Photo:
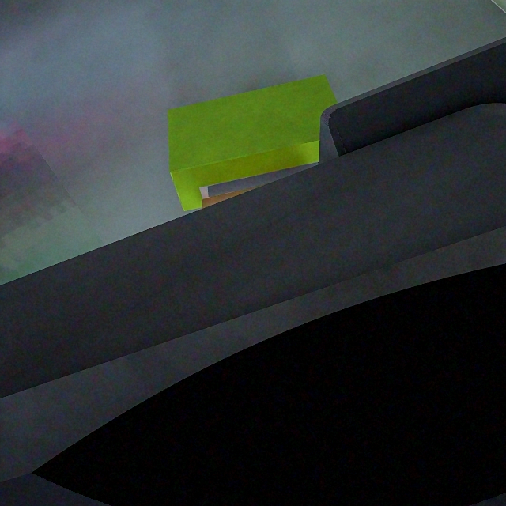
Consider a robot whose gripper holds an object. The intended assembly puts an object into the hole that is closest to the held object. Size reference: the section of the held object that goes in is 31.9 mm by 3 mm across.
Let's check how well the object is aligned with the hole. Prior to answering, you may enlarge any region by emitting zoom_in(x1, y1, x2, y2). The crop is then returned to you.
zoom_in(120, 60, 380, 320)
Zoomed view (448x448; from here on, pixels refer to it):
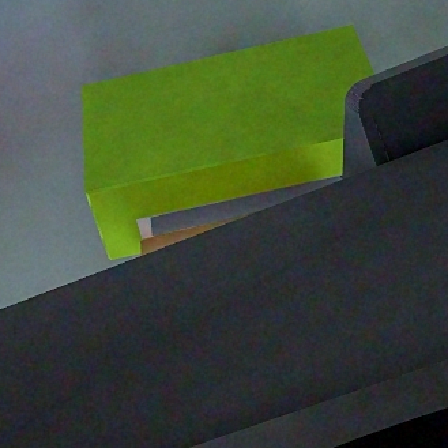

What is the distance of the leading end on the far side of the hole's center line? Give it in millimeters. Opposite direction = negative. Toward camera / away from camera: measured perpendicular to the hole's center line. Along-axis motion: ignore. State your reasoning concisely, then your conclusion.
Leading end at [236, 223], hole at [247, 205]
Gap along the axis ≈ 0.8 mm
Pushed straight in, it lands at [235, 220]
Its miss has a component of 12.3 px farther from the camera
Scale that way ≈ 4.8 px/mm
Offset = 12.3 / 4.8 = 2.6 mm
Final answer: 2.6

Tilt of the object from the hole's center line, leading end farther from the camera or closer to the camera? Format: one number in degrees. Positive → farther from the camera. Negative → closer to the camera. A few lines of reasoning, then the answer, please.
If it were straight, the object would be seen about 39° from end-on
It's seen about 31° from end-on
Its back end leans 39 - 31 = 8° closer to the camera, so its leading end points farther from the camera
Final answer: 8

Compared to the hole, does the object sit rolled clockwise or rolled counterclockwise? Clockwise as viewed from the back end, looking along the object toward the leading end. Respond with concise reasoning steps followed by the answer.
Across its leading end, its midline runs from [142, 248] to [330, 199]
Matched to the hole, that would run from [141, 244] to [331, 203]
So it's rolled about 3° counterclockwise
Final answer: counterclockwise

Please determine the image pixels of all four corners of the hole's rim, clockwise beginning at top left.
[146, 218], [344, 174], [346, 193], [152, 235]

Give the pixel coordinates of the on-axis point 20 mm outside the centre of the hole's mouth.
[265, 287]

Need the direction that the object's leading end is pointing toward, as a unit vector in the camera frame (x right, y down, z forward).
[-0.09, -0.60, 0.79]

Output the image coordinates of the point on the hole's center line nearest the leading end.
[247, 208]

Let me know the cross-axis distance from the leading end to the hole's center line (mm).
3.5 mm

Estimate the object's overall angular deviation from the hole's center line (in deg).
8°
